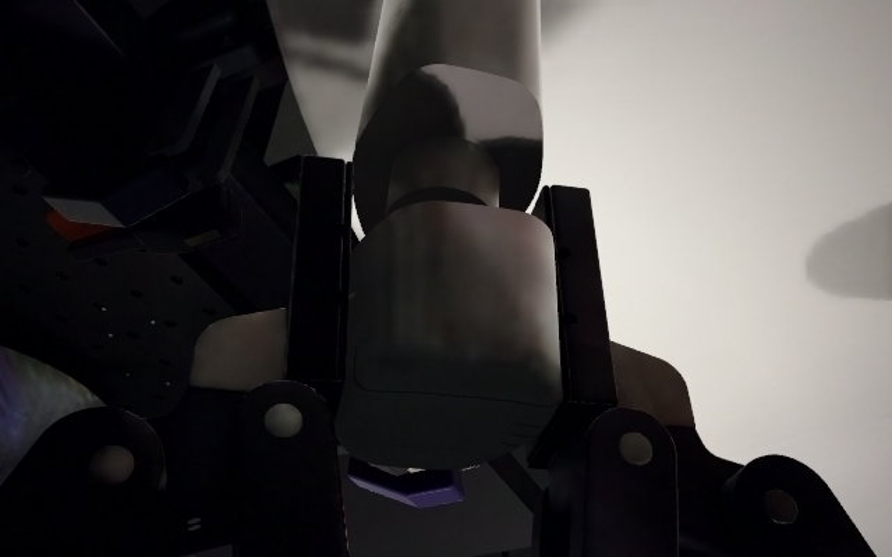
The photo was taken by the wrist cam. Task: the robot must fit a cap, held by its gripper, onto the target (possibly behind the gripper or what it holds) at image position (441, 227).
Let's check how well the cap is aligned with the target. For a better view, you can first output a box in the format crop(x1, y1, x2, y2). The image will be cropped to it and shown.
crop(200, 120, 610, 530)
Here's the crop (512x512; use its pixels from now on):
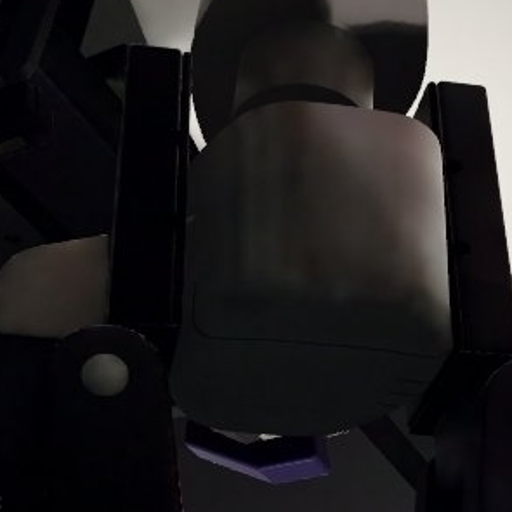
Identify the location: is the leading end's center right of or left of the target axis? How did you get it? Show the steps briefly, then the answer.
Leading end at (302, 207), target at (301, 134)
Gap along the axis ≈ 14.1 mm
Pushed straight on, it lands at (308, 119)
Its miss has a component of 6.1 px right
Scale that way ≈ 7.91 px/mm
Offset = 6.1 / 7.91 = 0.8 mm
Answer: Right
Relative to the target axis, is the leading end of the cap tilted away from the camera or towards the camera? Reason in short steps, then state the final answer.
If it were straight, the cap would be seen about 51° from end-on
It's seen about 62° from end-on
Its tail end leans 62 - 51 = 11° away from the camera, so its leading end points towards the camera
Answer: Towards
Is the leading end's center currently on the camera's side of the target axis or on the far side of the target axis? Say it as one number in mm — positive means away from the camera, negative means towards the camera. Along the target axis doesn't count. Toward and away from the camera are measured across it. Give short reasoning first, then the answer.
Leading end at (302, 207), target at (301, 134)
Gap along the axis ≈ 14.1 mm
Pushed straight on, it lands at (308, 119)
Its miss has a component of 15.1 px towards the camera
Scale that way ≈ 5.37 px/mm
Offset = 15.1 / 5.37 = 2.8 mm
Answer: -2.8
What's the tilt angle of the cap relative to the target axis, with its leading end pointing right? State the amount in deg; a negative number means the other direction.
-3
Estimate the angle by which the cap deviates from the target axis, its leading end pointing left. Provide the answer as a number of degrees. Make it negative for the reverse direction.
+3
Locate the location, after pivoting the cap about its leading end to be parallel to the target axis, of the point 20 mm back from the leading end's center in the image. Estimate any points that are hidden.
(293, 352)
